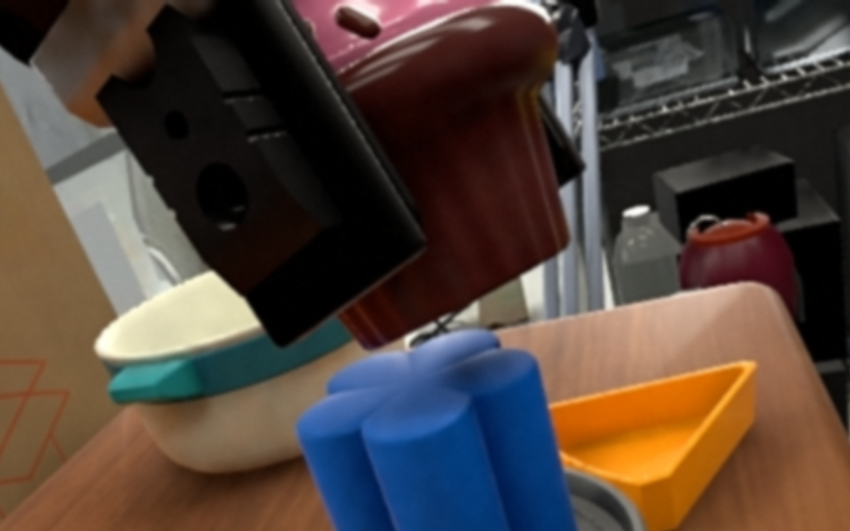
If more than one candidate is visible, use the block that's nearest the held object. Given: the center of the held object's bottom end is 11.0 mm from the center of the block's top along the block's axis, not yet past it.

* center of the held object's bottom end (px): (467, 299)
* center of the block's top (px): (412, 380)
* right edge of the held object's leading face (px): (573, 243)
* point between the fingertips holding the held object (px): (468, 260)
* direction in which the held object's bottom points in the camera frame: [0.47, 0.87, 0.17]
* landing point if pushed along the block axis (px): (486, 368)
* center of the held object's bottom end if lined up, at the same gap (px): (391, 314)
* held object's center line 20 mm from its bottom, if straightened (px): (429, 158)
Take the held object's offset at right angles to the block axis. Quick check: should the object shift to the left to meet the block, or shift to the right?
It should shift to the left.
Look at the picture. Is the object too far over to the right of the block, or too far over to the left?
right
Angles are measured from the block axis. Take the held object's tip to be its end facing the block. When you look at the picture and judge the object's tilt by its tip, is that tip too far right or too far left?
The tip is too far right.
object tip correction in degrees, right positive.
-11
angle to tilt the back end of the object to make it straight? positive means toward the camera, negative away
+16°
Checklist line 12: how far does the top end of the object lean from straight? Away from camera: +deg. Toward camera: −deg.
16°
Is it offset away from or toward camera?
Toward
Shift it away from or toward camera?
Away
